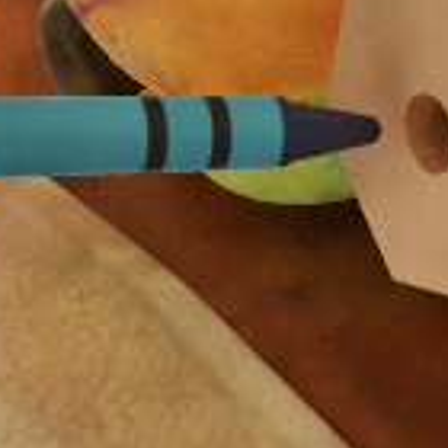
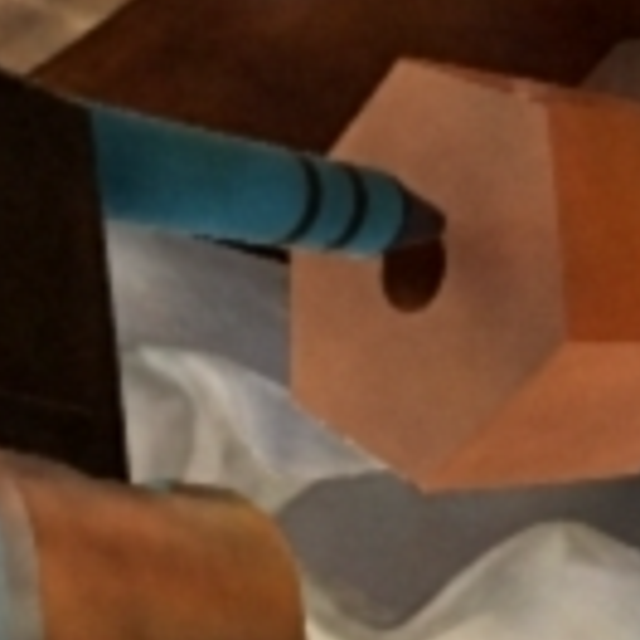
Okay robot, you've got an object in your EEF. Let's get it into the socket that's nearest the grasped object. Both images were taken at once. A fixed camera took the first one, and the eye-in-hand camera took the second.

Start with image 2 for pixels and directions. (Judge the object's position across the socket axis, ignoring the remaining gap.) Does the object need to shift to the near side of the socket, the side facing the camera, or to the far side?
far

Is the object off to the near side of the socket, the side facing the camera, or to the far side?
near

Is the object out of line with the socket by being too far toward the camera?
Yes

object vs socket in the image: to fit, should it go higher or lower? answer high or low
low

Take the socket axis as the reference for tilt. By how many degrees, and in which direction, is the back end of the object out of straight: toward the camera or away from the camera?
15°, toward the camera

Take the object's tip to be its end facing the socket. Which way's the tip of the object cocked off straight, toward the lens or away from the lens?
Away
